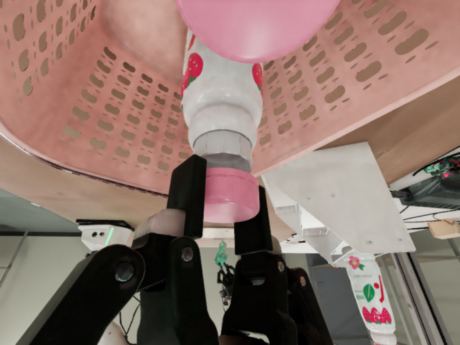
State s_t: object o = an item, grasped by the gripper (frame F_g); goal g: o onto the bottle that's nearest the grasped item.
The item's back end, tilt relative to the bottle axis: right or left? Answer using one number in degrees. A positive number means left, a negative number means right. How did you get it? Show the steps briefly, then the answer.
Leading end at (222, 185)
10 mm back along its center line: (221, 202)
If it were straight, that would be at (222, 202)
The difference has a component of 0.4 px left
At about 1.88 px/mm, that's 0.4 / 1.88 = 0.2 mm
Its back end leans asin(0.2 / 10) = 1° that way, so its leading end points right
Final answer: +1
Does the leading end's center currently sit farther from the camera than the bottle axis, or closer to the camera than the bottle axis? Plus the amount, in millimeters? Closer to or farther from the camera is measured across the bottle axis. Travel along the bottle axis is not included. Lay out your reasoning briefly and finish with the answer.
Leading end at (222, 185), bottle at (222, 169)
Gap along the axis ≈ 8.7 mm
Pushed straight on, it lands at (222, 172)
Its miss has a component of 3.0 px farther from the camera
Scale that way ≈ 0.88 px/mm
Offset = 3.0 / 0.88 = 3.4 mm
Final answer: farther, 3.4 mm
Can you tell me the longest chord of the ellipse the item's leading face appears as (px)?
73 px
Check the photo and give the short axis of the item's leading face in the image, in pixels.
31 px
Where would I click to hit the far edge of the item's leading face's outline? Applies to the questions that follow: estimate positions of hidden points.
(222, 198)
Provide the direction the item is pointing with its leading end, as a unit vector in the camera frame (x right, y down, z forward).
[0.01, -0.88, 0.48]
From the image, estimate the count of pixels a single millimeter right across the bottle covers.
1.8
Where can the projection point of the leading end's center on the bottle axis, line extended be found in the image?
(222, 182)
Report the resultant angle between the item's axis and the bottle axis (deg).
1°
